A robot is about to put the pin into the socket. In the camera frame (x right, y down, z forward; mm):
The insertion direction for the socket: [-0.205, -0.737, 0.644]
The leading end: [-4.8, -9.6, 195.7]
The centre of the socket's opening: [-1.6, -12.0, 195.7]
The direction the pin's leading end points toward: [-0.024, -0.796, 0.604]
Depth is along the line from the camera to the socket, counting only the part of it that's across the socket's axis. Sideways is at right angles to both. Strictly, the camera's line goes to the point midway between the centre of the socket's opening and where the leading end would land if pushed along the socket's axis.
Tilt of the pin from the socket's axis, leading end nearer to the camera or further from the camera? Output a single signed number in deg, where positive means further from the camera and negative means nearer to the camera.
-2
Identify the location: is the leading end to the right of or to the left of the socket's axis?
Left
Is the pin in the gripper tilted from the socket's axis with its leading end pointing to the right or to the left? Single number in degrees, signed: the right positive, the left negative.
11
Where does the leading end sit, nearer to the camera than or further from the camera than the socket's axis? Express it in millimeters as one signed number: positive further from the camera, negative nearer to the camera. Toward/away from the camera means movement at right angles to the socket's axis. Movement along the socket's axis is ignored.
0.9
